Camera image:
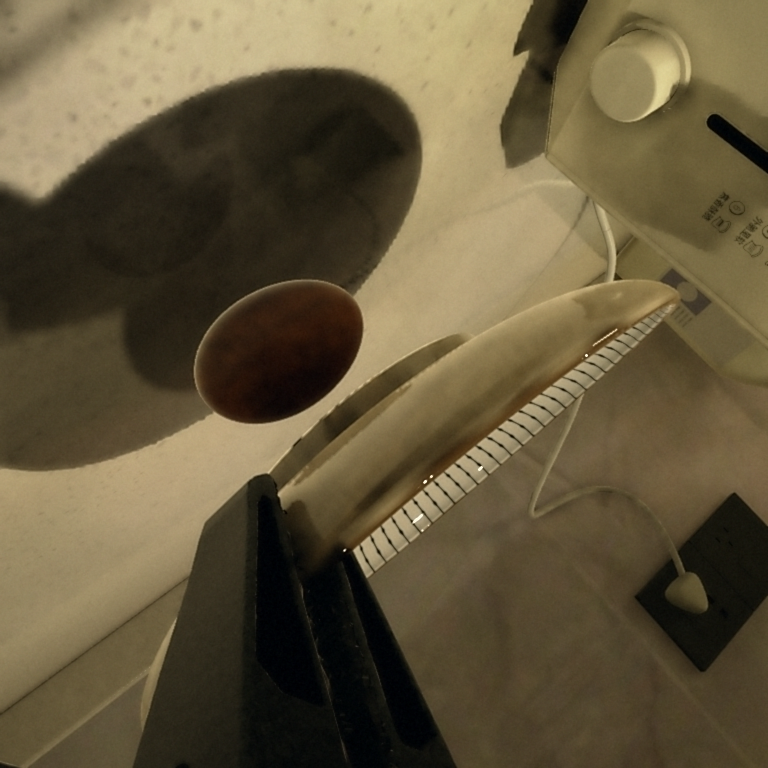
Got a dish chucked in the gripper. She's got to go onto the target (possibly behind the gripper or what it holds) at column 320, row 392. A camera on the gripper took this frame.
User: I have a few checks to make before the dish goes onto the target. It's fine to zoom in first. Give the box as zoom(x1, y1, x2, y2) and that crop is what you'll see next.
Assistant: zoom(170, 280, 500, 610)
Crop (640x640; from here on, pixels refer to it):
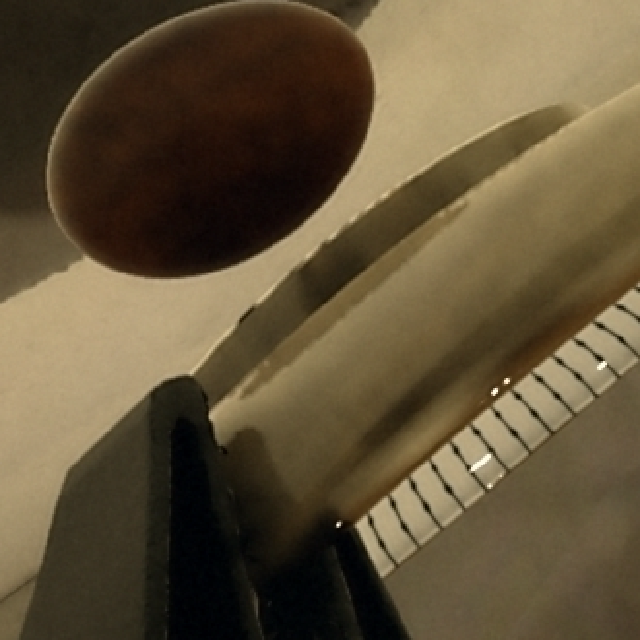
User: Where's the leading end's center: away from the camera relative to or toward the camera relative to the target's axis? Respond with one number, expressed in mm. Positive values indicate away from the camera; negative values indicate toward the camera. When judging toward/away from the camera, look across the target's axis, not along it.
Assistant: -16.8
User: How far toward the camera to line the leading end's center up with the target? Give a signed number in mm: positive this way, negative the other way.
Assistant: -16.8
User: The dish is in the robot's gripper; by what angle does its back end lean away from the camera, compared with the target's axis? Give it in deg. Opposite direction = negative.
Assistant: 0
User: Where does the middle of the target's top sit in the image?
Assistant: (291, 217)
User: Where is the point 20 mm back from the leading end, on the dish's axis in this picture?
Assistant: (456, 390)
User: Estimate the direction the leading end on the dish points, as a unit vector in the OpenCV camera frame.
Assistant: [-0.63, -0.74, 0.22]
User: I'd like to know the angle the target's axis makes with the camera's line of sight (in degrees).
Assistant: 74°
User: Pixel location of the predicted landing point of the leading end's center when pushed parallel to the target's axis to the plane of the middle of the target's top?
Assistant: (284, 185)
